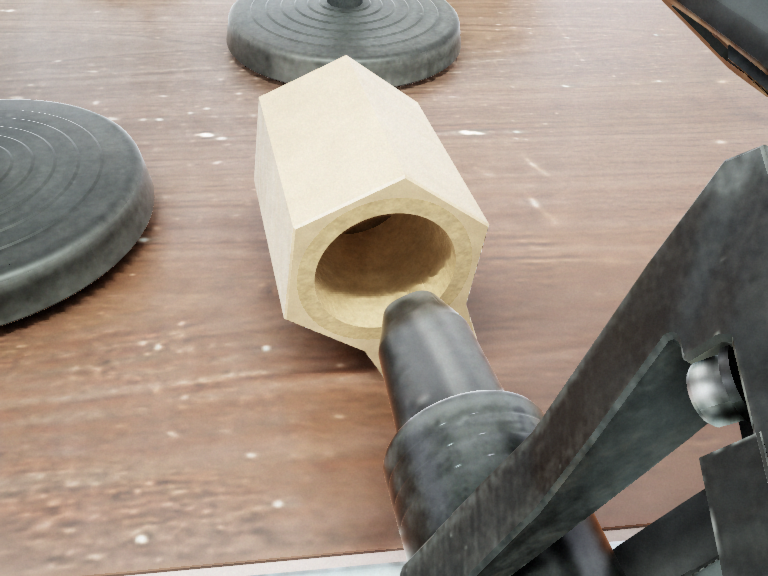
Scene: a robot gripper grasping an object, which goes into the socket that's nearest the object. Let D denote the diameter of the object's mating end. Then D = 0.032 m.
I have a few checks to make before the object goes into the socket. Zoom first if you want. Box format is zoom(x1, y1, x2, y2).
zoom(160, 150, 510, 500)
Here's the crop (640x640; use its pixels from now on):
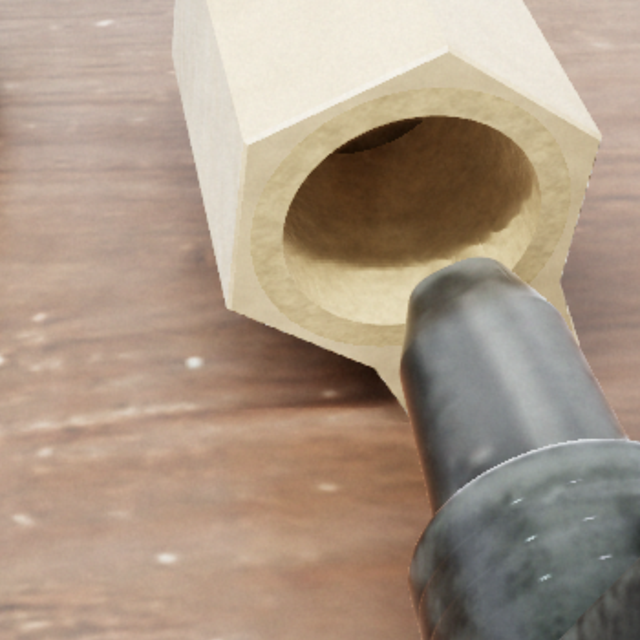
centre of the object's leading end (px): (466, 306)
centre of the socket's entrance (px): (413, 226)
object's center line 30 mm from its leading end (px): (540, 498)
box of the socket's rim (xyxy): [283, 115, 540, 324]
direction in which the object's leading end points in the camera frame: [-0.23, -0.65, 0.73]
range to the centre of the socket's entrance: 18.3 cm
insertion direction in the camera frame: [-0.24, -0.64, 0.73]
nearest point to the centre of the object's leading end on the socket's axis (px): (446, 309)
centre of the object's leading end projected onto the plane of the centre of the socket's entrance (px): (433, 223)
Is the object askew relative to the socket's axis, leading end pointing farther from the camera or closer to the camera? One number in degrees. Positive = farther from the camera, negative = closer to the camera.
-0.7
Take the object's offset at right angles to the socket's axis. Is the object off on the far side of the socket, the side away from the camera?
Yes
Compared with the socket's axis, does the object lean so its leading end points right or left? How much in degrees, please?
right, 0.7°
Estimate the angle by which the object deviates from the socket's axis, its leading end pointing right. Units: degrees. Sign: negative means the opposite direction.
0.7
